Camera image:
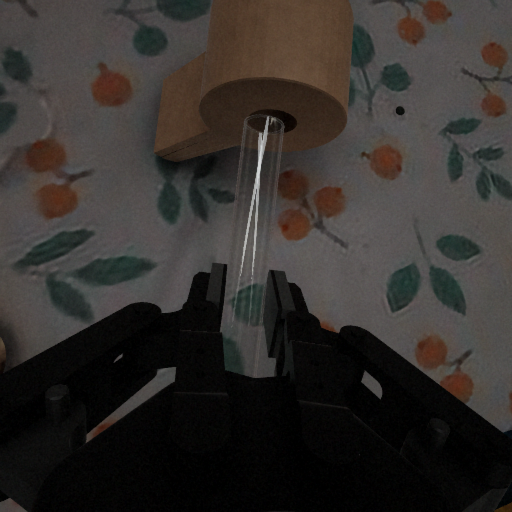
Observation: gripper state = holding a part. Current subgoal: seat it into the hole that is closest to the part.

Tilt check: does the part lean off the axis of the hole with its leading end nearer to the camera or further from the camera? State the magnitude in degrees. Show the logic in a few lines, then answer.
If it were straight, the part would be seen about 63° from end-on
It's seen about 65° from end-on
Its tail end leans 65 - 63 = 2° further from the camera, so its leading end points nearer to the camera
Final answer: Nearer, 2°

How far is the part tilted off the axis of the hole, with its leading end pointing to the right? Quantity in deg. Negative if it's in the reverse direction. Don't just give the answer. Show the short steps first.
Leading end at (264, 123)
50 mm back along its center line: (252, 225)
If it were straight, that would be at (254, 225)
The difference has a component of 2.2 px to the left
At about 2.14 px/mm, that's 2.2 / 2.14 = 1.0 mm
Its tail end leans asin(1.0 / 50) = 1° that way, so its leading end points to the right
Final answer: 1

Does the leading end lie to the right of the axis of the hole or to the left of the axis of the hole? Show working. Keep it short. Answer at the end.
Leading end at (264, 123), hole at (272, 122)
Gap along the axis ≈ 1.2 mm
Pushed straight in, it lands at (264, 121)
Its miss has a component of 7.7 px to the left
Scale that way ≈ 2.07 px/mm
Offset = 7.7 / 2.07 = 3.7 mm
Final answer: Left
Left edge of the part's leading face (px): (243, 121)
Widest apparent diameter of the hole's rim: 50 px
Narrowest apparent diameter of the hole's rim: 24 px
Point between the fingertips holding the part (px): (245, 292)
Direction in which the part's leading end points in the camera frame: [0.11, -0.99, 0.11]
